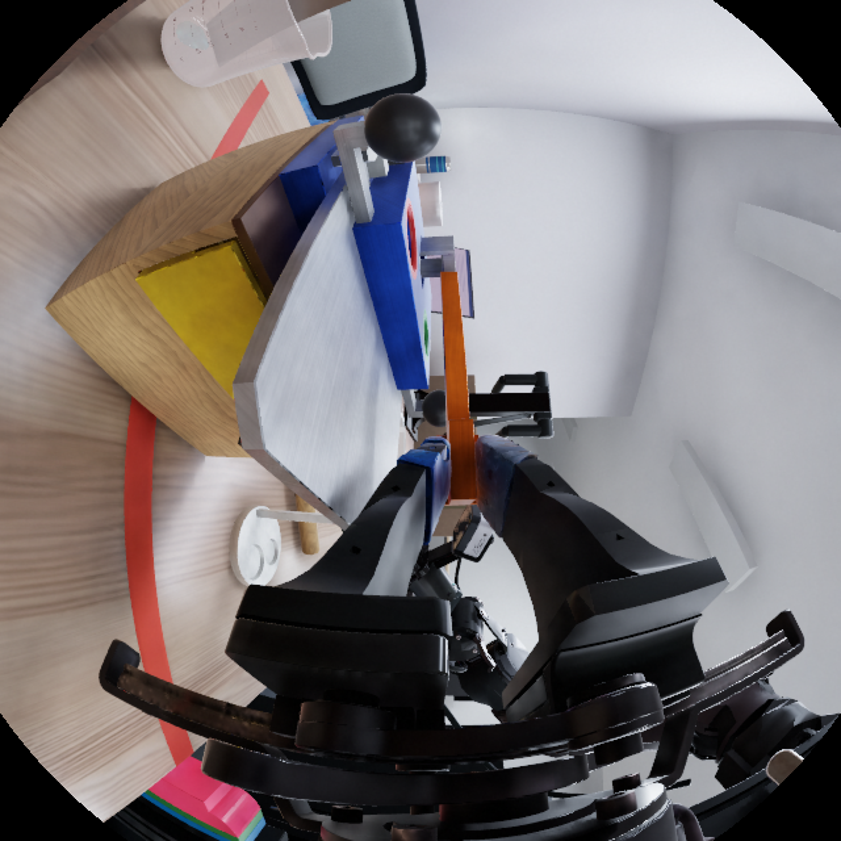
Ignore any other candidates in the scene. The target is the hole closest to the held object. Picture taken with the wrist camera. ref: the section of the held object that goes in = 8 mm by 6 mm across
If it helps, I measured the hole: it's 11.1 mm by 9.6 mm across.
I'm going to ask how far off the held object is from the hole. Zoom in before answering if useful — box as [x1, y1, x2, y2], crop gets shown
[360, 230, 500, 370]
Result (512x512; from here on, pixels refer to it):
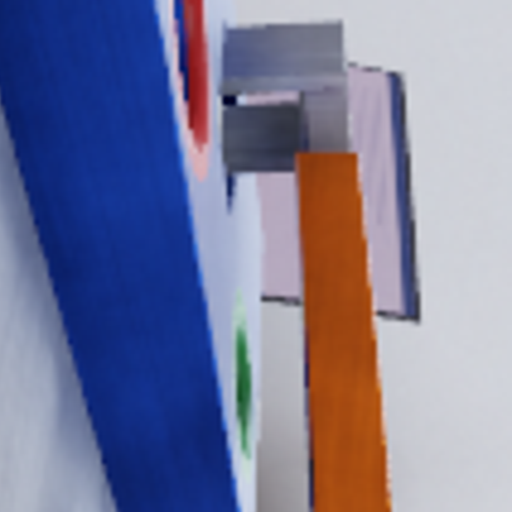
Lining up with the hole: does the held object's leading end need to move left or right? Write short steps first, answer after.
Leading end at (326, 162), hole at (257, 126)
Gap along the axis ≈ 5.2 mm
Pushed straight in, it lands at (325, 140)
Its miss has a component of 68.1 px right
Scale that way ≈ 7.67 px/mm
Offset = 68.1 / 7.67 = 8.9 mm
So: Left
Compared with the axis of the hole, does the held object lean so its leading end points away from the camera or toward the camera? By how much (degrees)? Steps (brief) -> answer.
If it were straight, the held object would be seen about 36° from end-on
It's seen about 48° from end-on
Its back end leans 48 - 36 = 12° away from the camera, so its leading end points toward the camera
So: 12 degrees toward
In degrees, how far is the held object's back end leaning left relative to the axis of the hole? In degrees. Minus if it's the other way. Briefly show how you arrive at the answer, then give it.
Leading end at (326, 162)
30 mm back along its center line: (338, 351)
If it were straight, that would be at (329, 317)
The difference has a component of 11.0 px right
At about 8.74 px/mm, that's 11.0 / 8.74 = 1.3 mm
Its back end leans asin(1.3 / 30) = 2° that way, so its leading end points left
So: -2
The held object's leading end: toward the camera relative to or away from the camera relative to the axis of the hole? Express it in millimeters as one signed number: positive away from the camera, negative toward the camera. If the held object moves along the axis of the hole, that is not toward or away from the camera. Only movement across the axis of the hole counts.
2.1
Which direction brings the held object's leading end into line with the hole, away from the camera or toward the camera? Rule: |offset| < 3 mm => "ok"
ok
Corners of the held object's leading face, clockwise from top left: (294, 149), (358, 149), (356, 175), (294, 175)
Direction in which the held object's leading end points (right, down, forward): [-0.01, -0.95, 0.31]
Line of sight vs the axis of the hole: 35 degrees
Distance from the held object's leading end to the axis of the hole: 9.1 mm
